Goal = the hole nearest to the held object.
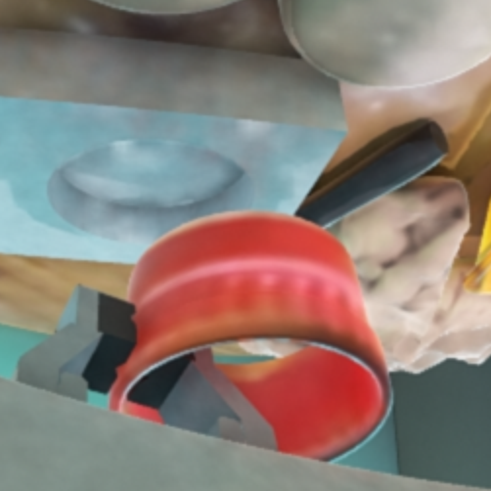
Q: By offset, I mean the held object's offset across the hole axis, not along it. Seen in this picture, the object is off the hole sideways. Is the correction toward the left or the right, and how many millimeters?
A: Toward the left, 28.0 mm

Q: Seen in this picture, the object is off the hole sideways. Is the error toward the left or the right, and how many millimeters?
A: Toward the right, 28.0 mm

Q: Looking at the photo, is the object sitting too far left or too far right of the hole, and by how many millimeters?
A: Too far right, 28.0 mm

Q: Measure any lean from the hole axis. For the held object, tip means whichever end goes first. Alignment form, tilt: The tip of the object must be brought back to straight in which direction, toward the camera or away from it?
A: The tip must be brought back 21° toward the camera.

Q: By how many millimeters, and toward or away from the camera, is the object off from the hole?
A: 15.6 mm toward the camera.

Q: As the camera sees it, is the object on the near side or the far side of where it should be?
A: the near side

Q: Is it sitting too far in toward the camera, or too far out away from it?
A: Too far in toward the camera
